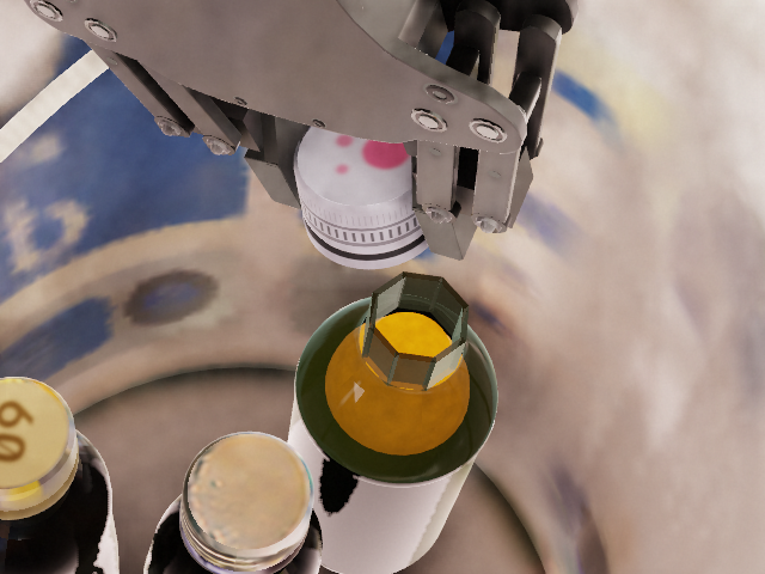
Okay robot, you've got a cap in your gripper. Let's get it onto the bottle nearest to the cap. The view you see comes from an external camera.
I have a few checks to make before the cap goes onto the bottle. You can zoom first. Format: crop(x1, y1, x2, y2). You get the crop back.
crop(170, 60, 560, 450)
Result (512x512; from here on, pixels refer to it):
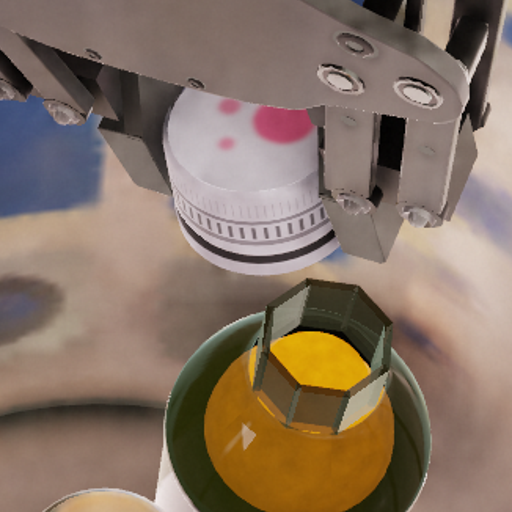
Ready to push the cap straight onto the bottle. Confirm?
No. Swing the cap's rear end 14 degrees right and 4 degrees towards the camera, pivoting on its lower end. Shift the cap 15 mm right and 1 mm towards the camera. Then push it straight on.
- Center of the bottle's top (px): (327, 336)
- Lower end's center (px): (269, 200)
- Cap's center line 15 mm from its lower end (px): (259, 137)
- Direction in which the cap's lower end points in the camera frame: [0.10, 0.59, 0.80]
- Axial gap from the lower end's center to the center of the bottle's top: 35 mm
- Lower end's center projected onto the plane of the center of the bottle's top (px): (244, 306)
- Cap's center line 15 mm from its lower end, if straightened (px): (282, 147)
